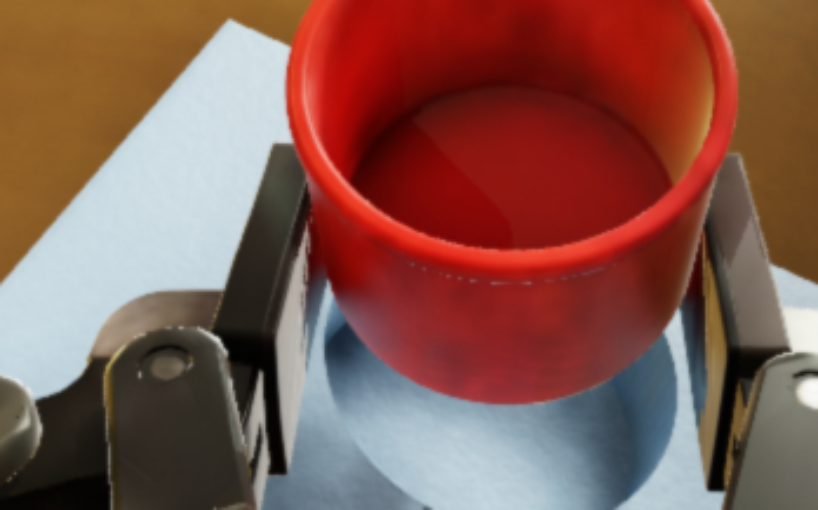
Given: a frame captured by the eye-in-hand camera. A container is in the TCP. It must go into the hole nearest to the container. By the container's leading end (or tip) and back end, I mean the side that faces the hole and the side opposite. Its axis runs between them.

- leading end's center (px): x=509, y=229
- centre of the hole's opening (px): x=506, y=354
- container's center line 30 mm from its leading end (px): x=512, y=99
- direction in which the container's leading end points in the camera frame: [-0.04, 0.61, 0.79]
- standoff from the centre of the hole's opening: 28 mm
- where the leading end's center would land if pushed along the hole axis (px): x=459, y=344
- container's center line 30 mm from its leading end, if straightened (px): x=576, y=76
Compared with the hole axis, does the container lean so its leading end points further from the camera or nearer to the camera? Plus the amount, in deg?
further, 14°
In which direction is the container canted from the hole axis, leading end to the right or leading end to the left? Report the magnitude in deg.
right, 10°
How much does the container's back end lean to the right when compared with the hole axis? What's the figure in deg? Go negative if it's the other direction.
-10
